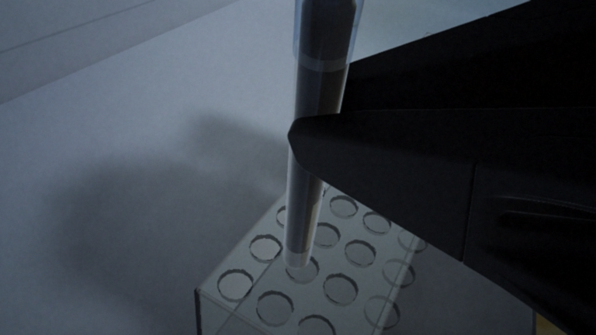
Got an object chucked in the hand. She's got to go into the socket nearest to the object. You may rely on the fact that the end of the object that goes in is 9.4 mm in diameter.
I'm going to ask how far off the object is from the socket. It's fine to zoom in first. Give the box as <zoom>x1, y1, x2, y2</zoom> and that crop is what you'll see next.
<zoom>220, 160, 370, 310</zoom>
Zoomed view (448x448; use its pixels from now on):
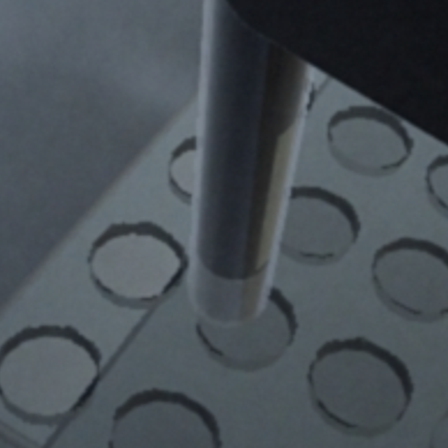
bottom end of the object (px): (228, 287)
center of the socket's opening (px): (245, 319)
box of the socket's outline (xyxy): [198, 279, 292, 361]
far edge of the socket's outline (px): (253, 280)
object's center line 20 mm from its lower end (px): (238, 209)
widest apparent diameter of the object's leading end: 83 px
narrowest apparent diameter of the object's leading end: 76 px
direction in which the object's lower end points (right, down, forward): [-0.05, 0.58, 0.81]
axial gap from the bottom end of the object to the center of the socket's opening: 8 mm
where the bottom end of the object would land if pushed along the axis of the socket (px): (221, 326)

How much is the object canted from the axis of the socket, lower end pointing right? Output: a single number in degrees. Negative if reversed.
+1

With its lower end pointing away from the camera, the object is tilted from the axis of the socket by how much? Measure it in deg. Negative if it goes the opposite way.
+13

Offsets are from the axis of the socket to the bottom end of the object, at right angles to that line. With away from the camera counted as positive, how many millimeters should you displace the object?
2 mm

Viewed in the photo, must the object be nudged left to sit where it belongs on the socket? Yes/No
No

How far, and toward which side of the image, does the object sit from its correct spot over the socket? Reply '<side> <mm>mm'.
left 3mm
